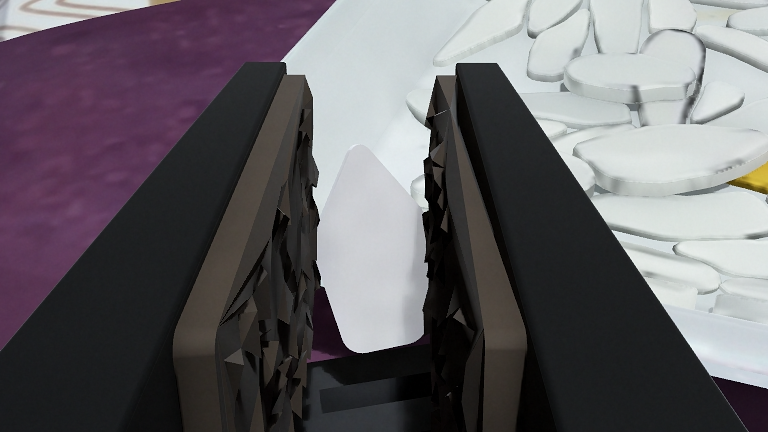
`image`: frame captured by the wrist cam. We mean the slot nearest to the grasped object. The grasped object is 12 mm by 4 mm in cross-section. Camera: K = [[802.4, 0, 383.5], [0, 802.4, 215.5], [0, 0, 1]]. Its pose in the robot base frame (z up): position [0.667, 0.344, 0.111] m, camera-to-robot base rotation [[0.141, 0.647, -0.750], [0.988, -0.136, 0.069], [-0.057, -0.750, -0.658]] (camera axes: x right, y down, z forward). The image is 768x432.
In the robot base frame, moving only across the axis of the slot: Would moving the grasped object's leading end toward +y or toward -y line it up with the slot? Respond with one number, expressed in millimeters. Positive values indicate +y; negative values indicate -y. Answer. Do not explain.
-0.4

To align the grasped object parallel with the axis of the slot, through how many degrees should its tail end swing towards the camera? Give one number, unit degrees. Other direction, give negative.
6

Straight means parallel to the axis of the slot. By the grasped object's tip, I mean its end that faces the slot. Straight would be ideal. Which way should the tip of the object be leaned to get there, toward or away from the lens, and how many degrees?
Away from the lens, 6°

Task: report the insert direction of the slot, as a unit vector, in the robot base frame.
[0.49, 0.00, -0.87]

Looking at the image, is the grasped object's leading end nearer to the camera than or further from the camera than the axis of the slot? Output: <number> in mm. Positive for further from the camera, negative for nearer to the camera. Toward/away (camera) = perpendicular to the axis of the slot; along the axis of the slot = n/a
0.5

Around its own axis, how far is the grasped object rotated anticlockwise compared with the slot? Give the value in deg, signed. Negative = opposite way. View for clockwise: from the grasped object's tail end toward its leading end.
1

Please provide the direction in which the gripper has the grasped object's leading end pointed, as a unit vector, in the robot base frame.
[0.58, -0.01, -0.81]

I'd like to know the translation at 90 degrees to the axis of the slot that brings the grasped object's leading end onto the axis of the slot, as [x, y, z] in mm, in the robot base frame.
[0.4, -0.4, 0.2]

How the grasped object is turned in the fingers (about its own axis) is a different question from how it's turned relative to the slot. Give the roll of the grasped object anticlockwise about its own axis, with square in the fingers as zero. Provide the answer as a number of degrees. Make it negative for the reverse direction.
8

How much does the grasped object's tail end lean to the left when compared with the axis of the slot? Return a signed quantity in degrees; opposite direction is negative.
0

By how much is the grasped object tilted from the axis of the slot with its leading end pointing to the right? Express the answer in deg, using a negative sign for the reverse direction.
0

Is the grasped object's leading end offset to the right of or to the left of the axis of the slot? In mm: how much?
0.4 mm right

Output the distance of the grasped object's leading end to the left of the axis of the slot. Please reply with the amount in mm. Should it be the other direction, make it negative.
-0.4

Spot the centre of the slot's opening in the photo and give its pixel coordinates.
(385, 390)

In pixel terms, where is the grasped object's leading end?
(384, 345)

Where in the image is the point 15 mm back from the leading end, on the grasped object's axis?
(367, 204)

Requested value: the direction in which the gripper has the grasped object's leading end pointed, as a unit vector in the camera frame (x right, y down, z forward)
[0.12, 0.99, 0.10]

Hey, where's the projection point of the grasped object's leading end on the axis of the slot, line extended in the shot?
(380, 347)

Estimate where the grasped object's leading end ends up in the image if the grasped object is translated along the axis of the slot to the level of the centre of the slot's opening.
(389, 388)
